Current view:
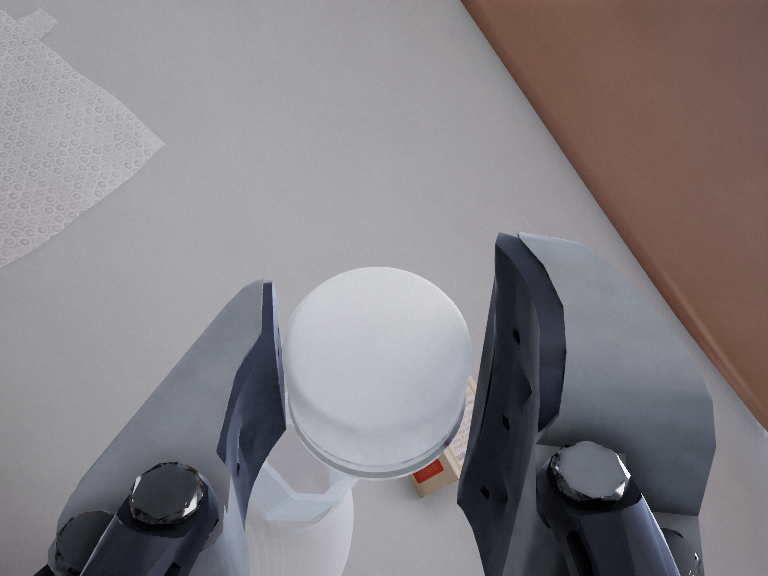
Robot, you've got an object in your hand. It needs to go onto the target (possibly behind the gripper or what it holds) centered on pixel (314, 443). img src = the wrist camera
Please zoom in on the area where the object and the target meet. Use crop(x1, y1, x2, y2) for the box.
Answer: crop(240, 196, 620, 576)
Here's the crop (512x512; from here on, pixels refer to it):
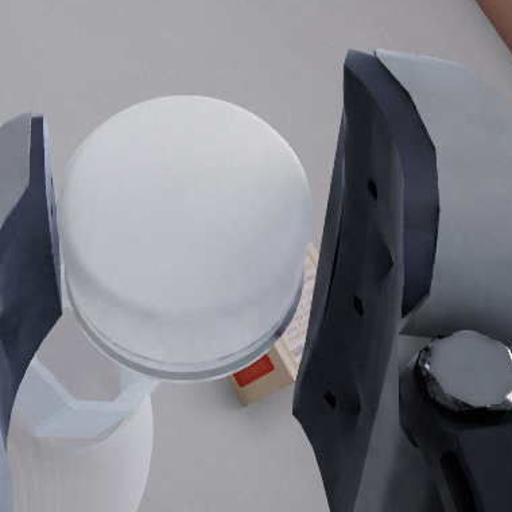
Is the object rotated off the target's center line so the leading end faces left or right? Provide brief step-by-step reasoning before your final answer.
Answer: Leading end at (184, 266)
20 mm back along its center line: (182, 200)
If it were straight, that would be at (256, 207)
The difference has a component of 66.9 px left
At about 7.6 px/mm, that's 66.9 / 7.6 = 8.8 mm
Its rear end leans asin(8.8 / 20) = 26° that way, so its leading end points right
So: right
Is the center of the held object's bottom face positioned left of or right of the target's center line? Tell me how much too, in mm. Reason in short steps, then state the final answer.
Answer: Leading end at (184, 266), target at (100, 332)
Gap along the axis ≈ 30.2 mm
Pushed straight on, it lands at (102, 333)
Its miss has a component of 1.6 px right
Scale that way ≈ 5.98 px/mm
Offset = 1.6 / 5.98 = 0.3 mm
So: right, 0.3 mm
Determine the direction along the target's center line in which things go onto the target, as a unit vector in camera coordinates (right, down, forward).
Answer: [-0.44, 0.46, 0.77]
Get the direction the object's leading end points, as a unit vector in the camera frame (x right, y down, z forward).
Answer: [0.00, 0.51, 0.86]
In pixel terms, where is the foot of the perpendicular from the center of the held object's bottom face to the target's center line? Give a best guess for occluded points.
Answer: (182, 265)
